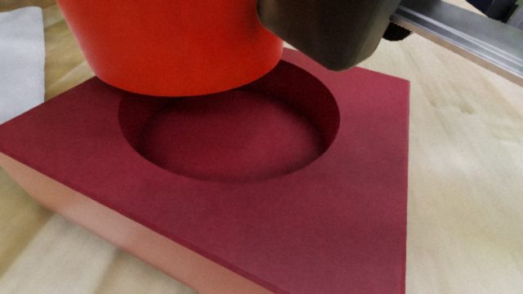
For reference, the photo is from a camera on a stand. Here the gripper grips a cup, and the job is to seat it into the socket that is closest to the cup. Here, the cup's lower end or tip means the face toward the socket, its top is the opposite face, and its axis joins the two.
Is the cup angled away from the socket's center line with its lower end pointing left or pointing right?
right

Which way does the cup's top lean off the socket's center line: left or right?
left

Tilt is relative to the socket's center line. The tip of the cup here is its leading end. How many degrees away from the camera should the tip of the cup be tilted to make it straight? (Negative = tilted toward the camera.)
3°

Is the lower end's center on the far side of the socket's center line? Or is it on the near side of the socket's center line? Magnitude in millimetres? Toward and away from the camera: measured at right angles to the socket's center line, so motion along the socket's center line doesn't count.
far side, 25.5 mm

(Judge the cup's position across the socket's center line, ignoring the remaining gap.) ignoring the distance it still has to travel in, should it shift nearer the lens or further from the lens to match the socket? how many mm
nearer the lens, 25.5 mm
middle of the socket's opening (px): [234, 97]
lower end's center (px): [192, 50]
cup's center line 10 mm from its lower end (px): [187, 23]
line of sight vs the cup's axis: 68°
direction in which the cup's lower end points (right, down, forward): [-0.03, 0.73, 0.68]
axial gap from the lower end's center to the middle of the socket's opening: 5.0 mm
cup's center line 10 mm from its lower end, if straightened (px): [189, 24]
